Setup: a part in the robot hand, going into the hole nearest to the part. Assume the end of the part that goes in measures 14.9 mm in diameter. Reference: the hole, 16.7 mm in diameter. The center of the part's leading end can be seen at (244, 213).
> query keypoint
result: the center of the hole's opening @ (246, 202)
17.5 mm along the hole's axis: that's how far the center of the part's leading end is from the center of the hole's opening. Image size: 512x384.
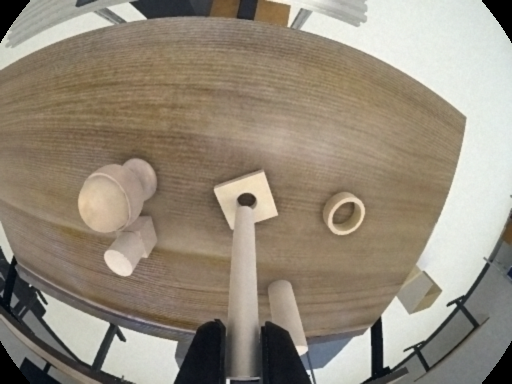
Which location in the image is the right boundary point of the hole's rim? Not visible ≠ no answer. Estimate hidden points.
(256, 202)

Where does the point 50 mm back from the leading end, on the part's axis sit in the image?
(244, 262)

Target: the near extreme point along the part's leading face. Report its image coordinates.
(244, 205)

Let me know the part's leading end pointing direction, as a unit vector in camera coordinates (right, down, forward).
[-0.05, -0.51, 0.86]

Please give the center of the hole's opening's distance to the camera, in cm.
17.7 cm

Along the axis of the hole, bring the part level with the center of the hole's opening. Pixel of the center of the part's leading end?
(244, 204)

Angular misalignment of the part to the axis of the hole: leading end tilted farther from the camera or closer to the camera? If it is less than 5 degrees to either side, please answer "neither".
closer

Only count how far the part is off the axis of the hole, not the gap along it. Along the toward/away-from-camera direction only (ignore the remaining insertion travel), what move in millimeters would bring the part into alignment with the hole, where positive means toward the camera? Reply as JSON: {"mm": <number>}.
{"mm": 2.0}

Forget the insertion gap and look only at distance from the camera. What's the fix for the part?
Move it toward the camera.

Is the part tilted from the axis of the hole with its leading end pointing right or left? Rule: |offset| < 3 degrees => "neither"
neither

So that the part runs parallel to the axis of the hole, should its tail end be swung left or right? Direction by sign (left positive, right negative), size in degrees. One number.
-1
